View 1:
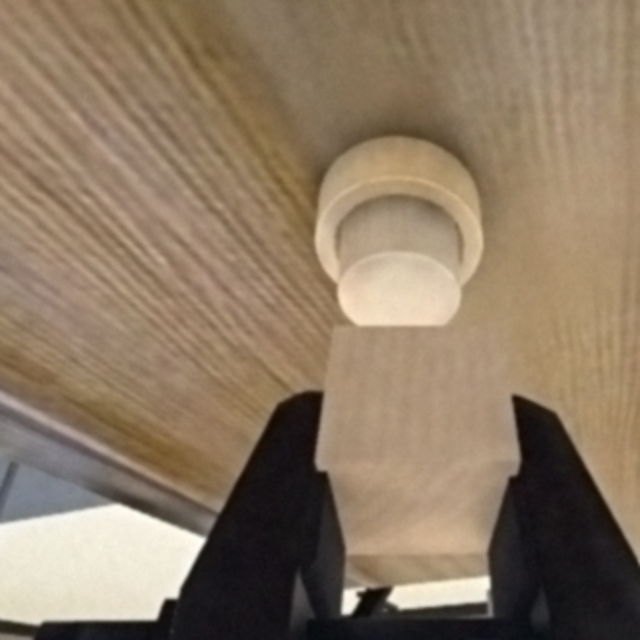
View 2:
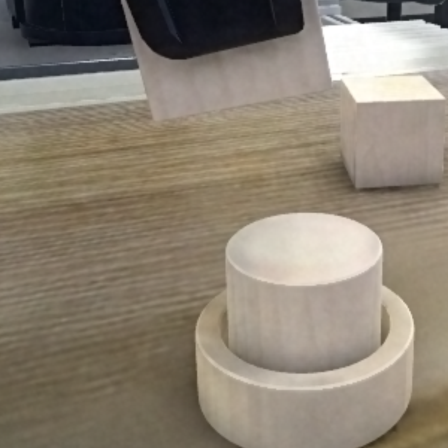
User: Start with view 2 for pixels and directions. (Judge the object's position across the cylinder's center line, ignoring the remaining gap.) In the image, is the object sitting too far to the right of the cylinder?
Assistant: No
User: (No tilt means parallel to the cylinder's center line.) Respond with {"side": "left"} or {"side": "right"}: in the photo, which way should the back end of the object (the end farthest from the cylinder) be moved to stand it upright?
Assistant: {"side": "right"}
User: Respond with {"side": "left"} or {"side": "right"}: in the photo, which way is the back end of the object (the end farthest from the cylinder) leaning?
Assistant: {"side": "left"}
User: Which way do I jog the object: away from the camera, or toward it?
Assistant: toward
